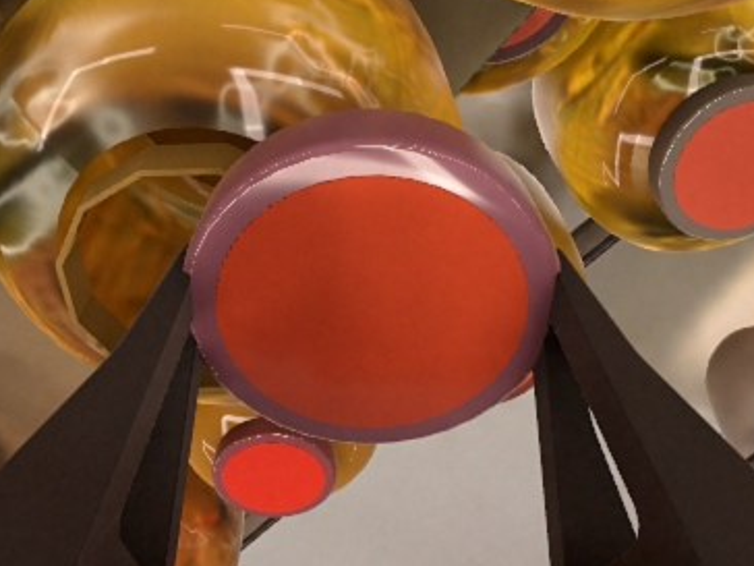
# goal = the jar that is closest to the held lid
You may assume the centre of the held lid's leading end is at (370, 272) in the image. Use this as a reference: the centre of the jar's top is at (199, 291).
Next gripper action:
Move the held lid 35.8 mm left and 15.8 mm away from the camera. Then push it straight on.
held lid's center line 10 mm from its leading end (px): (371, 300)
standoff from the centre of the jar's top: 7.7 mm
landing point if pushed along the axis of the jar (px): (369, 251)
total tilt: 1°
